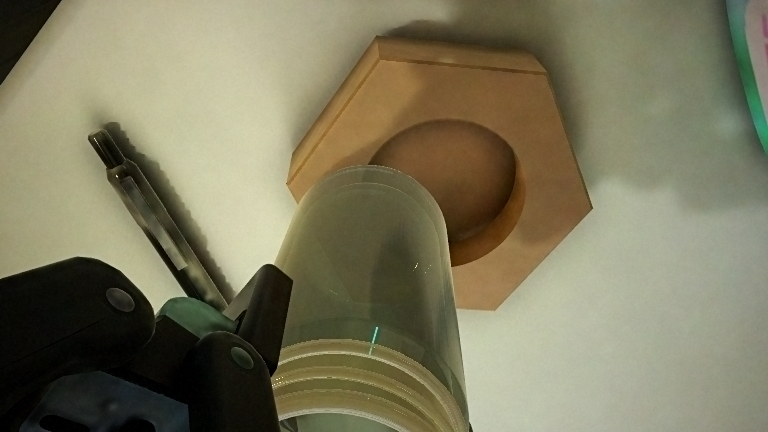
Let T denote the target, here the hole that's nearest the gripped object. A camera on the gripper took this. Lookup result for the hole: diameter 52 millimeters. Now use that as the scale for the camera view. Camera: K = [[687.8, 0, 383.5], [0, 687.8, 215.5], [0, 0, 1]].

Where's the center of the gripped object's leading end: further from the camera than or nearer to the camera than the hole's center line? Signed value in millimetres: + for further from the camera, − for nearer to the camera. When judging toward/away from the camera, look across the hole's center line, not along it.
+4.8
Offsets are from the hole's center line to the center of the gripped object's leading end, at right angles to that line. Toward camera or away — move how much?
4.8 mm toward the camera.
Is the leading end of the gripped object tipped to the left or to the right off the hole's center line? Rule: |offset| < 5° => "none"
none
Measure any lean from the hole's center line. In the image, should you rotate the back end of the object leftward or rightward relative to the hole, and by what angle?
Rightward, 3°
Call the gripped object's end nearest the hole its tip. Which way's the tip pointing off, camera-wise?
Away from the camera.
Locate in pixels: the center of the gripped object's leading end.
[369, 235]
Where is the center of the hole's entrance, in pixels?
[442, 197]
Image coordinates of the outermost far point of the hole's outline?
[451, 267]
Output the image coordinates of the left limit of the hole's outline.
[360, 209]
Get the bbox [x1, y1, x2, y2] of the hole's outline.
[359, 119, 526, 267]
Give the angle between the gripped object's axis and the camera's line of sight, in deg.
25
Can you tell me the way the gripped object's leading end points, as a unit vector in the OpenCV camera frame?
[0.03, -0.39, 0.92]
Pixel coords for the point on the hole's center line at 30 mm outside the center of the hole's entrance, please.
[455, 246]
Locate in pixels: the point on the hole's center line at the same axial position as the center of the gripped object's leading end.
[446, 210]
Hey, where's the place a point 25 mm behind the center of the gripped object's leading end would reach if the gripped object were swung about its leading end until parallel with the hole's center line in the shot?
[371, 280]
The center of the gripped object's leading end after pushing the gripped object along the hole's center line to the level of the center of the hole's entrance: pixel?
[368, 222]
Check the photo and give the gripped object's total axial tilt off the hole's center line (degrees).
7
